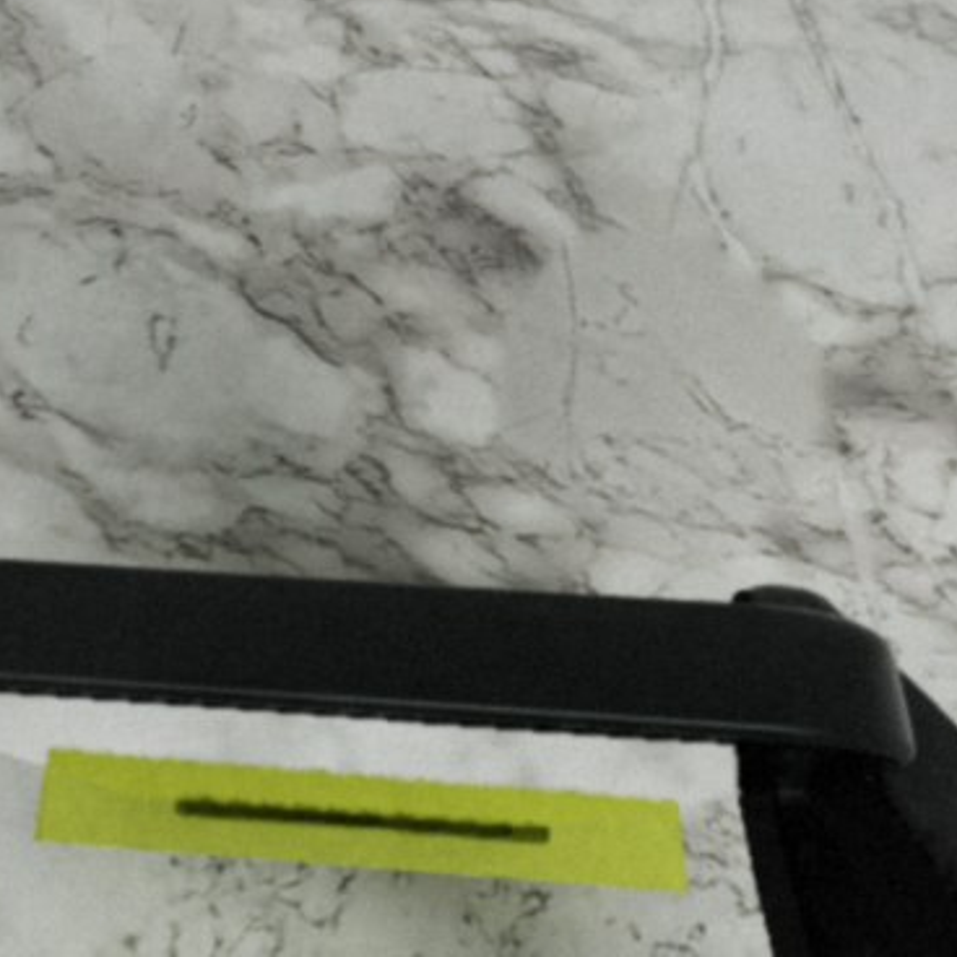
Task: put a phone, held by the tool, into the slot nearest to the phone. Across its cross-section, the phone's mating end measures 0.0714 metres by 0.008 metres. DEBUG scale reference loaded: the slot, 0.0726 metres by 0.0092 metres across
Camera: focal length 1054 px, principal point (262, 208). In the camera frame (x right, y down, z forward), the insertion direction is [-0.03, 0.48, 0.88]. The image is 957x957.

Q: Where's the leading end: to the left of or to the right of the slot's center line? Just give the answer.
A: left
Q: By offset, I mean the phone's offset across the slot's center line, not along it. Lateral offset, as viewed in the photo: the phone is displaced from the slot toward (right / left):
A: Left
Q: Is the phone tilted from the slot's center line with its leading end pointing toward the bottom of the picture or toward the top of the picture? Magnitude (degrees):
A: down, 3.2°
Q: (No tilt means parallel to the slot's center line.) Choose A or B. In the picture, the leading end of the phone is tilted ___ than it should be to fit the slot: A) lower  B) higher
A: A
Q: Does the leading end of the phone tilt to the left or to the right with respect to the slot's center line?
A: right
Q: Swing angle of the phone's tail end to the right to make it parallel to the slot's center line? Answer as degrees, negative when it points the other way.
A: +4.4
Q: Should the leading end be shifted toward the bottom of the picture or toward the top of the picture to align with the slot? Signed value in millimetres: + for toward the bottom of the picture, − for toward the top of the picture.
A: +3
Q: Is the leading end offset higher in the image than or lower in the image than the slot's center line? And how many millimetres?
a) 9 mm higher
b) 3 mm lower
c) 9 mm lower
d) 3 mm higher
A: d
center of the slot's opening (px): (362, 803)
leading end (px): (331, 788)
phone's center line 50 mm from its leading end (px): (333, 764)
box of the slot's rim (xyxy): [173, 762, 550, 845]
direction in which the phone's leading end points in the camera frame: [0.05, 0.53, 0.85]
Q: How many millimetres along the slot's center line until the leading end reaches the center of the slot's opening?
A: Unclear from nearly end-on: roughly 15 to 40 mm. A look from the side would settle it.
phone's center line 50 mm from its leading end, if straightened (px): (362, 788)
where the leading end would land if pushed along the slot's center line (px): (322, 787)
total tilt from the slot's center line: 5.5°
